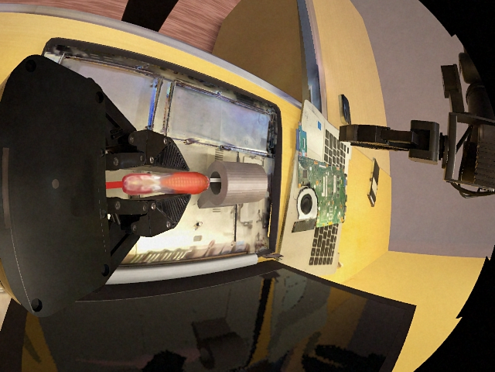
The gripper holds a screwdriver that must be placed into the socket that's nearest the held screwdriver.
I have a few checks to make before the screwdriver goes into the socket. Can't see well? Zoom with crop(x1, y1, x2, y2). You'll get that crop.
crop(100, 90, 230, 220)
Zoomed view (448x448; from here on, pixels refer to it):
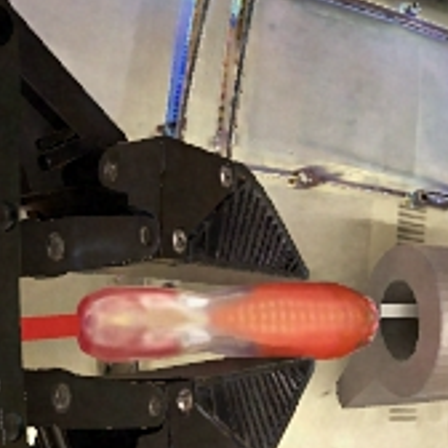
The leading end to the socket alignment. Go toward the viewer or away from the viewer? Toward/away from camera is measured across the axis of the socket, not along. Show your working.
Leading end at (370, 319), socket at (398, 320)
Gap along the axis ≈ 5.5 mm
Pushed straight in, it lands at (385, 319)
Its miss has a component of 13.2 px away from the viewer
Scale that way ≈ 1.65 px/mm
Offset = 13.2 / 1.65 = 8.0 mm
Answer: toward
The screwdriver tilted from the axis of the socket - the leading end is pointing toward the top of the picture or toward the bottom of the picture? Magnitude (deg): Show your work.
Leading end at (370, 319)
50 mm back along its center line: (215, 322)
If it were straight, that would be at (215, 320)
The difference has a component of 2.1 px toward the bottom of the picture
At about 3.61 px/mm, that's 2.1 / 3.61 = 0.6 mm
Its rear end leans asin(0.6 / 50) = 1° that way, so its leading end points toward the top of the picture
Answer: 1° up
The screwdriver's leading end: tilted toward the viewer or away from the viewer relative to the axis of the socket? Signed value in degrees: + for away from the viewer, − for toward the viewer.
0
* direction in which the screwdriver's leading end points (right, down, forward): [0.77, -0.03, 0.64]
